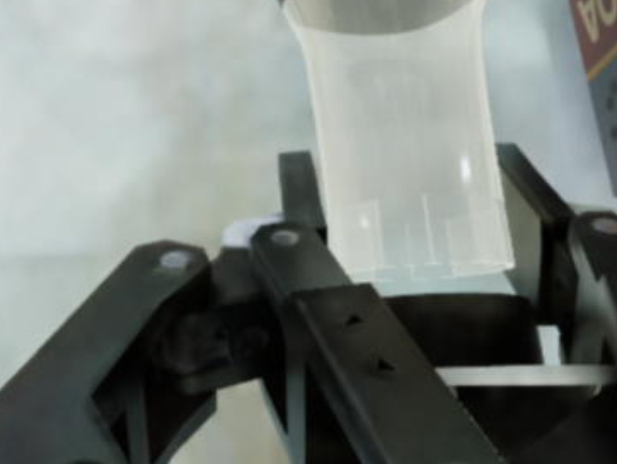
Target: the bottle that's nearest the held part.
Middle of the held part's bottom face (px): (421, 307)
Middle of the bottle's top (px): (421, 272)
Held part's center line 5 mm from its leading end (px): (424, 334)
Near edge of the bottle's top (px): (421, 264)
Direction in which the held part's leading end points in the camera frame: [-0.02, -0.90, 0.43]
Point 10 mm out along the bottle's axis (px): (428, 326)
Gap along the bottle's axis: 6.4 mm
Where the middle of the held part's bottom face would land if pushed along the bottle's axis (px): (416, 273)
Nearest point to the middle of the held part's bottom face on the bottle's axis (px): (426, 307)
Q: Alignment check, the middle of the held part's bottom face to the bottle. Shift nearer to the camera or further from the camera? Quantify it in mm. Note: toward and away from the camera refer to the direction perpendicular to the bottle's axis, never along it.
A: Unclear from this view: probably between 4.0 mm nearer and 14.0 mm further. A closer look or another angle would help.
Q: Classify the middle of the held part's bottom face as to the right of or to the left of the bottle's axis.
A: Left
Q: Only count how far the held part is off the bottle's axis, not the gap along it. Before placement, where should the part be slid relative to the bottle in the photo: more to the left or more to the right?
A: It should be slid more to the right.
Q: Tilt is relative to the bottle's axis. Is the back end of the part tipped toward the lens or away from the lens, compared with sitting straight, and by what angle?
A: Toward the lens, 4.2°
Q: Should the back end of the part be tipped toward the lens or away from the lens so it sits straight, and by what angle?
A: Away from the lens, 4.2°
